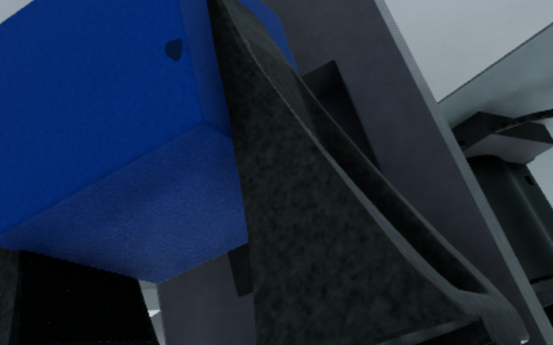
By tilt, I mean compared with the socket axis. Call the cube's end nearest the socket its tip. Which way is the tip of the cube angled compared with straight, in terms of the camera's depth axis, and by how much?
Toward the camera, 3°

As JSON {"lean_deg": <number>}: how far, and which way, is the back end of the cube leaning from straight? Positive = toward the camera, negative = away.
{"lean_deg": -3}

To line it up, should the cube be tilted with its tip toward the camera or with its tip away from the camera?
Tilt it 3° with its tip away from the camera.

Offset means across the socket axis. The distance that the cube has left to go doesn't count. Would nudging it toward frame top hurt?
No
